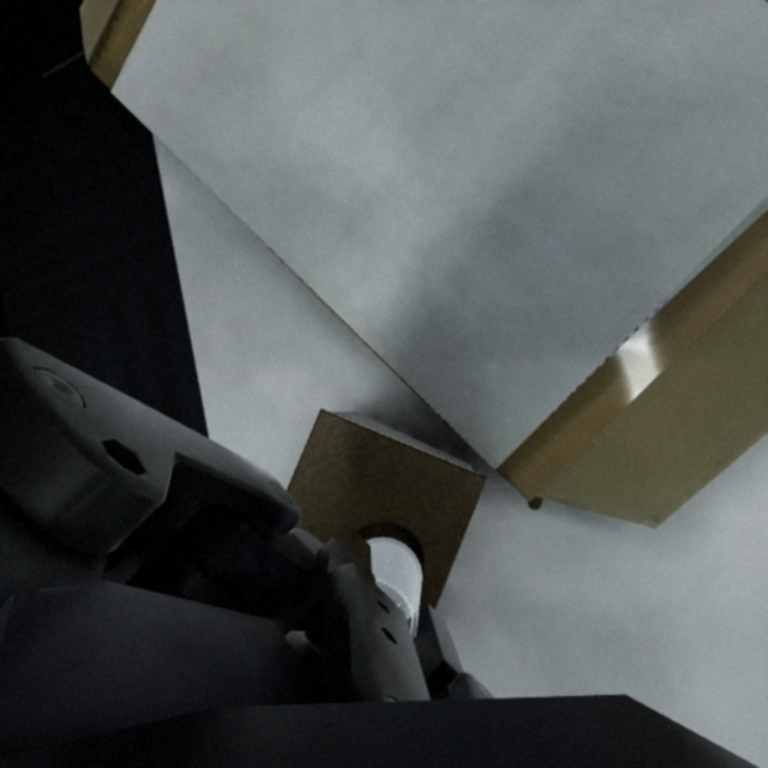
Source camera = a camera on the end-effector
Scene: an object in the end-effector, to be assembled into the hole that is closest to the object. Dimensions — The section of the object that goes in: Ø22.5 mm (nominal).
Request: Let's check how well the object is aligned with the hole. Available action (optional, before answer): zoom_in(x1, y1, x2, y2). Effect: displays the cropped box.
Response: zoom_in(280, 460, 440, 620)
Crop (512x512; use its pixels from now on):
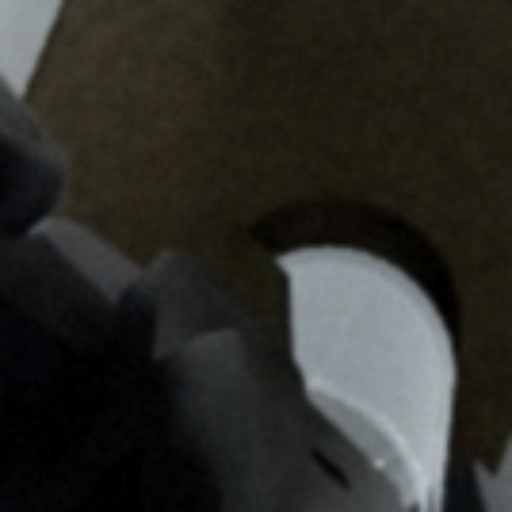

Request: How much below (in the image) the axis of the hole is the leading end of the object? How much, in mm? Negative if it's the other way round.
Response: -0.3

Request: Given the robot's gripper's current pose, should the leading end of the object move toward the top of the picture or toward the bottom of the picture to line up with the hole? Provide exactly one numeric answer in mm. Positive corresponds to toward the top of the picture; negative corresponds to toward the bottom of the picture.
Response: -0.3

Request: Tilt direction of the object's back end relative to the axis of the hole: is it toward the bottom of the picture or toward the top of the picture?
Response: Down

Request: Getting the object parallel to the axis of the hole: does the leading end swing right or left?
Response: Left

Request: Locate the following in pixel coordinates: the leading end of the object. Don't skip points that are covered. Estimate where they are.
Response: (332, 363)

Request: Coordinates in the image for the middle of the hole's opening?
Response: (331, 329)

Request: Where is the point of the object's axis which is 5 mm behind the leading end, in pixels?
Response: (325, 385)

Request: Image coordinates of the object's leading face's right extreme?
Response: (454, 369)

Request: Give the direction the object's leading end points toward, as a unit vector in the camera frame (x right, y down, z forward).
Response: [0.12, -0.05, 0.99]

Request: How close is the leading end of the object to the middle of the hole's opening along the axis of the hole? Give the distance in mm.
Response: Hard to tell from nearly end-on: roughly 2 to 22 mm. A look from the side would settle it.

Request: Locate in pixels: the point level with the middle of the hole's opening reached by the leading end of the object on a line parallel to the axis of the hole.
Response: (331, 325)

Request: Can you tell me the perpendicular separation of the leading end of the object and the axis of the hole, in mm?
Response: 0.3 mm
